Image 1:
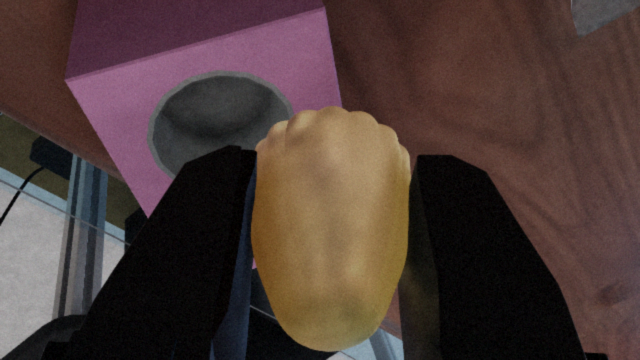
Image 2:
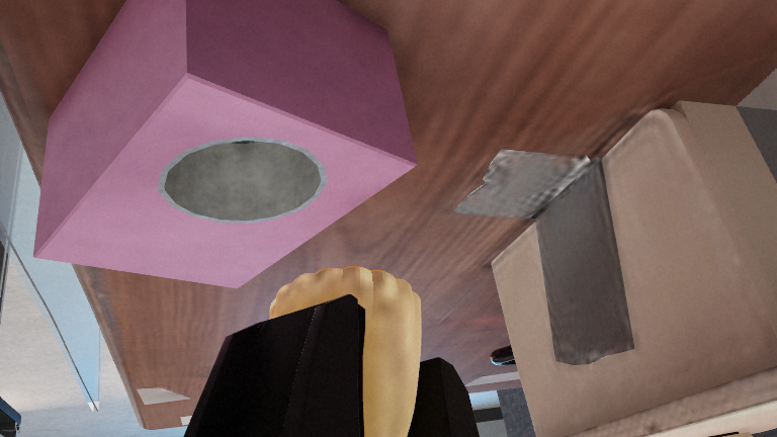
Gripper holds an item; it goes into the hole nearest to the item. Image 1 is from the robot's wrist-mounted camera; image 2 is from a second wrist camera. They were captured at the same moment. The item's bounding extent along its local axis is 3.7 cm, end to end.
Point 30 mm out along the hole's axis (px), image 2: (253, 317)
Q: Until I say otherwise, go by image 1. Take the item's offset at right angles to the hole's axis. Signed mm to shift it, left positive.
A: 19 mm
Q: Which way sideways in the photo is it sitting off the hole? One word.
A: right
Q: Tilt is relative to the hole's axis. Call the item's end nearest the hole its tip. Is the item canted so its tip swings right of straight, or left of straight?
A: Right
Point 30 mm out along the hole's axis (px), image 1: (240, 228)
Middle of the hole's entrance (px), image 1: (223, 135)
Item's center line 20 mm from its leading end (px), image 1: (328, 247)
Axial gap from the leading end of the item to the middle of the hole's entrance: 27 mm
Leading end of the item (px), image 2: (346, 307)
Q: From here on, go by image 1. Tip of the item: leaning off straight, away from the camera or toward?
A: Away
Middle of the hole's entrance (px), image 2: (244, 184)
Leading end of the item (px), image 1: (328, 172)
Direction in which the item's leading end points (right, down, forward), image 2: [-0.06, -0.75, 0.66]
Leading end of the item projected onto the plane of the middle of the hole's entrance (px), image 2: (330, 195)
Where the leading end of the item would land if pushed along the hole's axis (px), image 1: (298, 95)
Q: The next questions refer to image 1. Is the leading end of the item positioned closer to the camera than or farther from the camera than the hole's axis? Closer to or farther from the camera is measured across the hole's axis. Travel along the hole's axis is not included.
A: Closer
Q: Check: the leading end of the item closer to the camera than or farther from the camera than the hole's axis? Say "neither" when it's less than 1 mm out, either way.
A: Closer
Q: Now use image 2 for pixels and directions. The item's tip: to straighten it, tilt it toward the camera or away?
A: Toward, by 14°.
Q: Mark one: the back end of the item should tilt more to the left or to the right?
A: right
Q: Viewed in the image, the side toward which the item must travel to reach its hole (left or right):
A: Left
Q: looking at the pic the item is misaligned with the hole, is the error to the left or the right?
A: to the right
